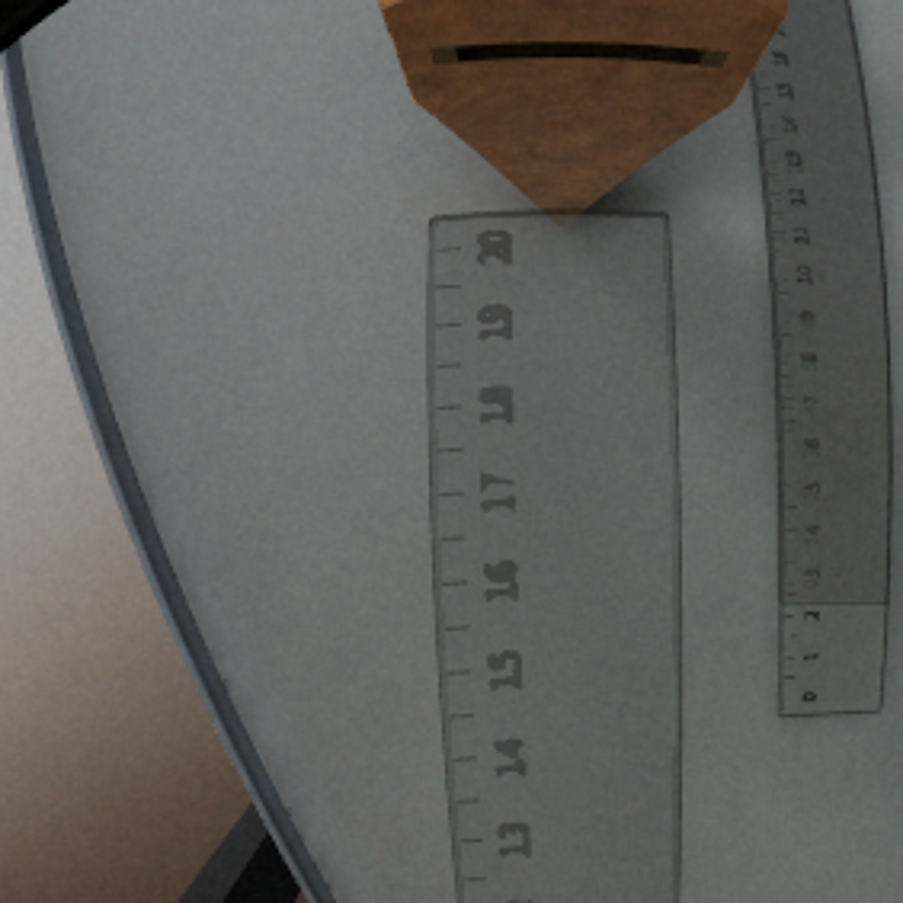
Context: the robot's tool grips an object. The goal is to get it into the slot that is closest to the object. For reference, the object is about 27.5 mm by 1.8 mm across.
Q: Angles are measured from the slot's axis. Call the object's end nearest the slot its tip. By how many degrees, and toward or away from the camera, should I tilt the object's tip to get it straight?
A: 8 degrees, toward the camera.
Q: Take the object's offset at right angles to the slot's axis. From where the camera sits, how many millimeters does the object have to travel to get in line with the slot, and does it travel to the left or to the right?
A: 4 mm, to the right
